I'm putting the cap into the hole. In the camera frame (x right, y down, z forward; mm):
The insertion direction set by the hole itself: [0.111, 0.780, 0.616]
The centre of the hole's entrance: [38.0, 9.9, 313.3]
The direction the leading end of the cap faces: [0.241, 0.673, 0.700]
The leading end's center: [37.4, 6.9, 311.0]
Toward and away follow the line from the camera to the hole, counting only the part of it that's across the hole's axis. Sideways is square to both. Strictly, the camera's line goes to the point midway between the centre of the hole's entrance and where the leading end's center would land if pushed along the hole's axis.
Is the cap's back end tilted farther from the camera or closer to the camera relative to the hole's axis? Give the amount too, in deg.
8° closer
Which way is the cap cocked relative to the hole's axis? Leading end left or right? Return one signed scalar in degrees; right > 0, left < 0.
7
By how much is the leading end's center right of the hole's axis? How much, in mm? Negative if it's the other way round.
-0.1
